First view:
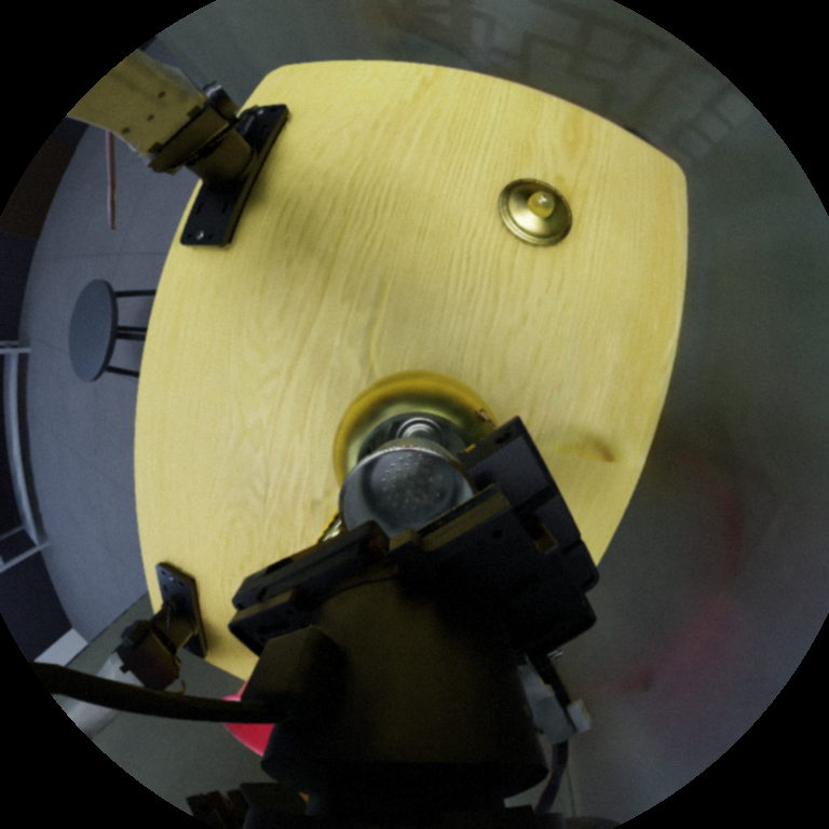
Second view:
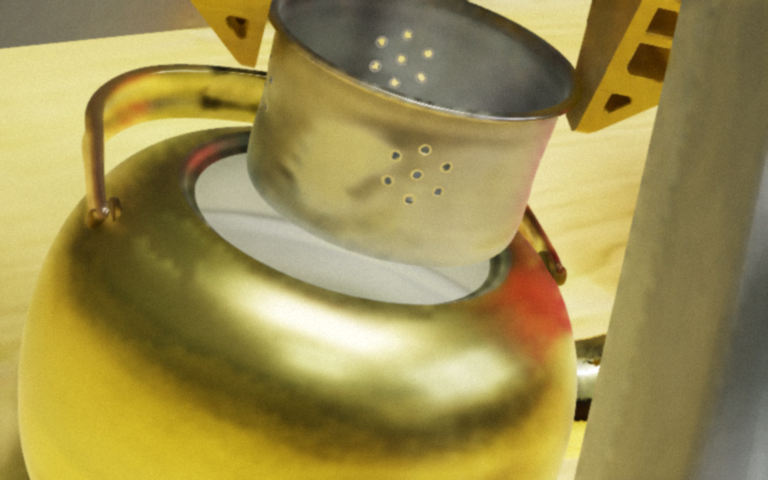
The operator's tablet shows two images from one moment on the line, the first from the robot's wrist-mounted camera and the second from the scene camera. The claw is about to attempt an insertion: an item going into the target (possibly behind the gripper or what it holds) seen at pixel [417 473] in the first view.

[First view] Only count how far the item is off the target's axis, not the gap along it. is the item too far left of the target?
yes

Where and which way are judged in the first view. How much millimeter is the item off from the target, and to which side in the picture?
3 mm to the left

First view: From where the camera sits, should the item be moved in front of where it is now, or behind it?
in front

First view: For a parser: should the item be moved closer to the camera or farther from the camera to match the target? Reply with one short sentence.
It should be moved closer to the camera.

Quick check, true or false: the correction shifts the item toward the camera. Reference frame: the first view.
True
